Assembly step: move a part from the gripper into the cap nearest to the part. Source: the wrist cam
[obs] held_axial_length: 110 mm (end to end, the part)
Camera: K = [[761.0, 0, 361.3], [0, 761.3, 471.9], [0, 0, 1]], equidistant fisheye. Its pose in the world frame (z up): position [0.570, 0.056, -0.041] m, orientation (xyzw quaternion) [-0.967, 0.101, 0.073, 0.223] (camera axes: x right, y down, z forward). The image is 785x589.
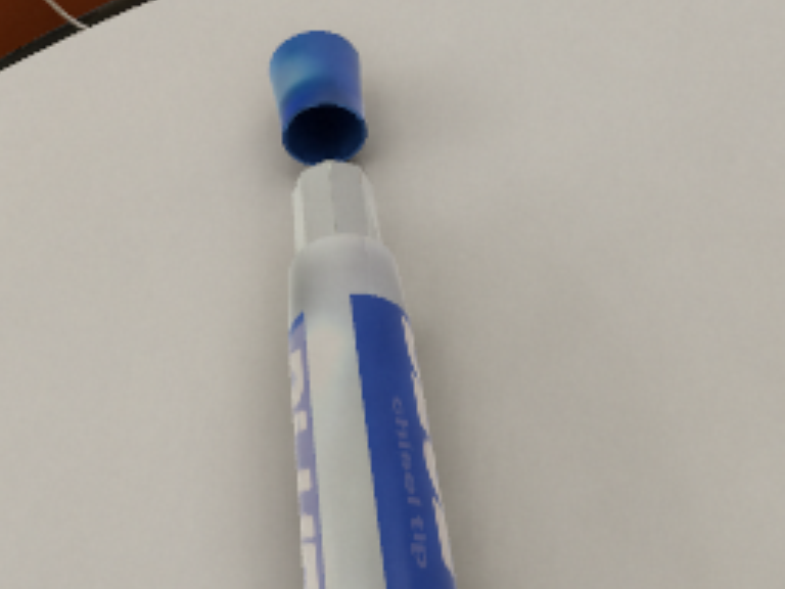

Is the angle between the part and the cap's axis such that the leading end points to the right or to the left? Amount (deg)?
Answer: right, 1 degree
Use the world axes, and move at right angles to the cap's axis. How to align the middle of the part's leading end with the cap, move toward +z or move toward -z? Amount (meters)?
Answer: -z, 0.0040 m
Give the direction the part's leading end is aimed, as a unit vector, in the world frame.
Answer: [0.06, 1.00, -0.04]
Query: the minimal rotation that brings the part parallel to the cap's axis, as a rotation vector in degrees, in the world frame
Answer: [2, 0, 1]
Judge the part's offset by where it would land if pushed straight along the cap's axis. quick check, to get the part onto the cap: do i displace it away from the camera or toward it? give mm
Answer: away from the camera, 4.0 mm
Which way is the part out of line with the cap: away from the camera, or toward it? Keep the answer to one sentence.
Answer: It is out of line toward the camera.
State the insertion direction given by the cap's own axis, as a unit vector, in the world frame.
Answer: [0.04, 1.00, 0.00]
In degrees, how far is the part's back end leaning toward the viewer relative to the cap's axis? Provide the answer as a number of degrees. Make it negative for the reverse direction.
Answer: +2
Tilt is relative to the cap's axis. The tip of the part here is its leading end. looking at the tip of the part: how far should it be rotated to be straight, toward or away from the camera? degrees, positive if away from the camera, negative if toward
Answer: -2°
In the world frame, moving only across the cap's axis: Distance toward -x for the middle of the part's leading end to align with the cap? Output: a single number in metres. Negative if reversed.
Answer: +0.0004
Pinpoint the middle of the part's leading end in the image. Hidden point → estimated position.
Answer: (332, 190)
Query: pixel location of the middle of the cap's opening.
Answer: (324, 135)
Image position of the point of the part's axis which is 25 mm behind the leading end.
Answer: (345, 303)
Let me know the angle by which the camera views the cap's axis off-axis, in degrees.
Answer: 39 degrees
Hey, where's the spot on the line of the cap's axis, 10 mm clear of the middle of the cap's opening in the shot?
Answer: (329, 169)
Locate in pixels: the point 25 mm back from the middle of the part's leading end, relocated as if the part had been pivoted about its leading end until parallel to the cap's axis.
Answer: (349, 307)
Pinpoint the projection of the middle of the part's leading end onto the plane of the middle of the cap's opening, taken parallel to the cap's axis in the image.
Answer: (321, 118)
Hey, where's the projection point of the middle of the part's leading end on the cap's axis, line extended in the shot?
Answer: (335, 207)
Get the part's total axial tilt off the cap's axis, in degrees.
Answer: 2 degrees
